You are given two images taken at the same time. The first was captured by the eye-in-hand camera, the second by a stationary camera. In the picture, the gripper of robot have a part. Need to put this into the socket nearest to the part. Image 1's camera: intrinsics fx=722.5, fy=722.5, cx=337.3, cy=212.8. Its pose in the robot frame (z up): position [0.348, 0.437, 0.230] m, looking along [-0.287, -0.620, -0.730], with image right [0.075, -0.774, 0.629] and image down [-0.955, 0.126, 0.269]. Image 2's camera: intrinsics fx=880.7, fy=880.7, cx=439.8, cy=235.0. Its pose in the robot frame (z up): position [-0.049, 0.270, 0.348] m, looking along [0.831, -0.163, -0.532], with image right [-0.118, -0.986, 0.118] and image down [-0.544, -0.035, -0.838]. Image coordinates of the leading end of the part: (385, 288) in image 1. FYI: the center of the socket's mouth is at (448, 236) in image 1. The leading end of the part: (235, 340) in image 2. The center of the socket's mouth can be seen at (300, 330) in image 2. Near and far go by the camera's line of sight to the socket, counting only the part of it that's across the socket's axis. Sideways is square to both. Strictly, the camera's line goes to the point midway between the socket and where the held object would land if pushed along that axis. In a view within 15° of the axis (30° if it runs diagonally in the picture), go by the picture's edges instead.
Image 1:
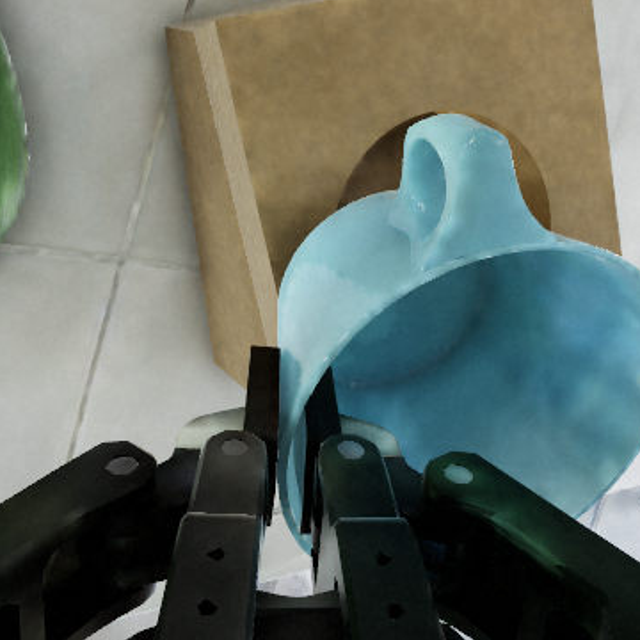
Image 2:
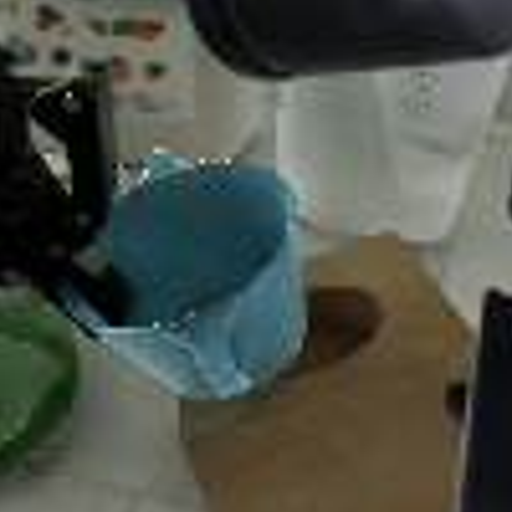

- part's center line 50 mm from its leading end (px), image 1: (460, 397)
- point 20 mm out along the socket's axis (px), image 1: (482, 247)
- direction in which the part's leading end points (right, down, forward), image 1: [-0.31, -0.44, 0.84]
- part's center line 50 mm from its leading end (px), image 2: (191, 263)
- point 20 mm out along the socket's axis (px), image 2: (288, 293)
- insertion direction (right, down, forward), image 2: [0.21, 0.89, 0.41]
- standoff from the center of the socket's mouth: 10 mm
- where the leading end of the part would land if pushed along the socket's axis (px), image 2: (241, 357)
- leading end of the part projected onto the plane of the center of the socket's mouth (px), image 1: (372, 281)

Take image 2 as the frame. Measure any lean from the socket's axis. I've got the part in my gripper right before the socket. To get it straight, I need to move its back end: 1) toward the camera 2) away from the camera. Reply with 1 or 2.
2

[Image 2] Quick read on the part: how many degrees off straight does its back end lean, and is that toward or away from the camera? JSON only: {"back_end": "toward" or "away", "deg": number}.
{"back_end": "toward", "deg": 17}

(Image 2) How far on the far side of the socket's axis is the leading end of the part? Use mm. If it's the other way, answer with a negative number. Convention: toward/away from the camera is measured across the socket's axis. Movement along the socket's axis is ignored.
-6

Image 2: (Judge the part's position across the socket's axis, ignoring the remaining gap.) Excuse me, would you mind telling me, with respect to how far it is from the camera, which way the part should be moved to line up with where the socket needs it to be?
Farther from the camera
